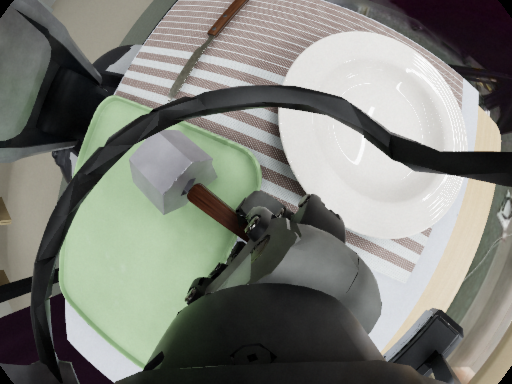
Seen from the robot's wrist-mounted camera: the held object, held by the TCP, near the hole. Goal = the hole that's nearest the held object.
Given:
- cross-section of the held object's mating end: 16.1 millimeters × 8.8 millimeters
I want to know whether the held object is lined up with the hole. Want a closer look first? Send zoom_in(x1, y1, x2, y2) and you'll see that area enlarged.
zoom_in(160, 160, 260, 260)
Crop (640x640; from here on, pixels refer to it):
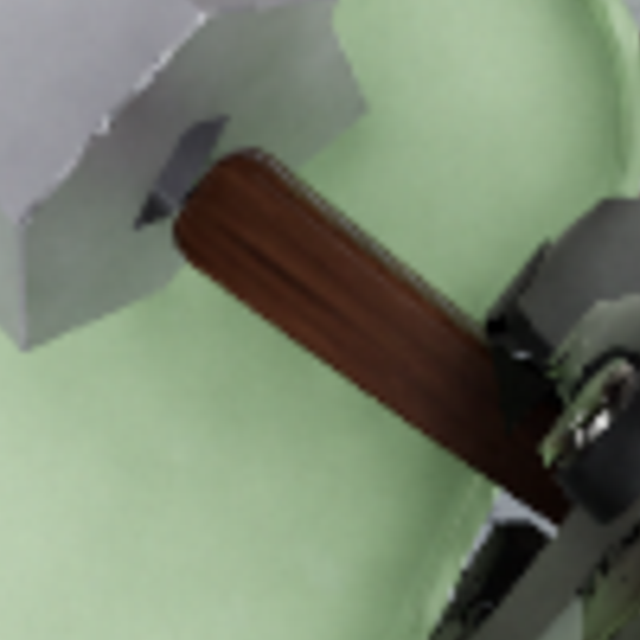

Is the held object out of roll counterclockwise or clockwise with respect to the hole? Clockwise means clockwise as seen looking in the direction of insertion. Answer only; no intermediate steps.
clockwise

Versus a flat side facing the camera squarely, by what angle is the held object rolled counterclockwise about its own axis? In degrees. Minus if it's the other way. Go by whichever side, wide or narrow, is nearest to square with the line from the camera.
21

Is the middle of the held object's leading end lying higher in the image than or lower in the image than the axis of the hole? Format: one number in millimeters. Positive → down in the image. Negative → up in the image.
-1

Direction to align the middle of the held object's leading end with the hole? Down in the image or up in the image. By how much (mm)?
1 mm down

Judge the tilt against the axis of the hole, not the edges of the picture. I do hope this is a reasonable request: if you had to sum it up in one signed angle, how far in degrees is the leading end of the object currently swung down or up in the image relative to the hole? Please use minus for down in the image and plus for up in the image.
-4°

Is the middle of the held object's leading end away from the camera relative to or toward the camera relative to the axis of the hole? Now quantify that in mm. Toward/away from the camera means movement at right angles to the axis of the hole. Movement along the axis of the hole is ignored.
Hard to tell from this view: somewhere between 2 mm toward and 8 mm away. I'd look again from closer, or from another side.

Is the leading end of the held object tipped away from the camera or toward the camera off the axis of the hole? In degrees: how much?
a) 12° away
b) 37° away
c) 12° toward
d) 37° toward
c

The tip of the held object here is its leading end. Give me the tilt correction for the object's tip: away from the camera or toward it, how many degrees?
Away from the camera, 12°
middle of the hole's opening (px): (180, 173)
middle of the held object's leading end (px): (200, 185)
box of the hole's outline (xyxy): [133, 116, 229, 228]
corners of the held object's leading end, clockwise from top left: (219, 150), (239, 137), (183, 218), (161, 235)
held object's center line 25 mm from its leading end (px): (358, 307)
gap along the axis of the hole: 3 mm
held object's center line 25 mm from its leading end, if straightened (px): (345, 316)
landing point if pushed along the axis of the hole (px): (181, 168)
